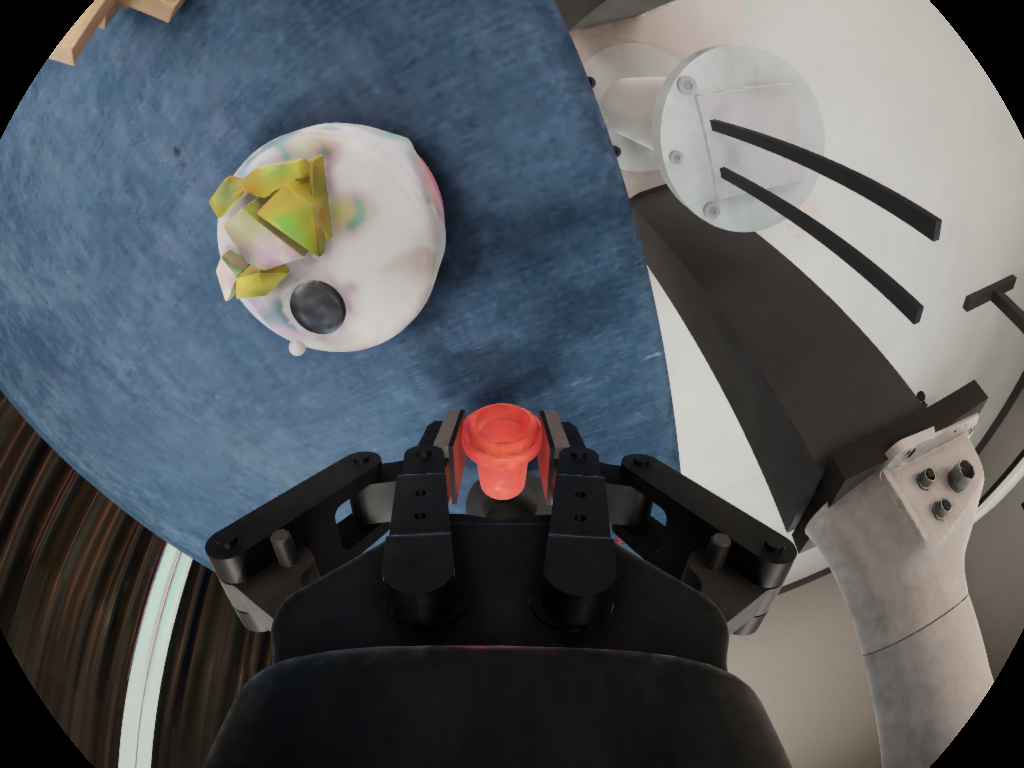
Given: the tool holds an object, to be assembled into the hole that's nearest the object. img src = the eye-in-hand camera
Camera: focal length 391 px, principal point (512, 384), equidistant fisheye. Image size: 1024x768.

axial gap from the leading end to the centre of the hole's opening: 17 mm
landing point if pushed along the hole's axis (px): (503, 503)
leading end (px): (502, 485)
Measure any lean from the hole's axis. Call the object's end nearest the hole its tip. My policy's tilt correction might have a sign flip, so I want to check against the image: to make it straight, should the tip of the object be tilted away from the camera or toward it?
The tip should be tilted away from the camera.
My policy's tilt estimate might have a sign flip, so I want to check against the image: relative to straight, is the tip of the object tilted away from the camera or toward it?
The tip is tilted toward the camera.
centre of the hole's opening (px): (509, 503)
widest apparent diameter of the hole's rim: 55 px
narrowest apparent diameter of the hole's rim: 47 px
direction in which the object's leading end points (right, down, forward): [-0.01, 0.83, 0.56]
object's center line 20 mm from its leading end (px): (502, 452)
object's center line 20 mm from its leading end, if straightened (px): (502, 457)
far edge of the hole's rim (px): (509, 480)
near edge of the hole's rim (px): (509, 528)
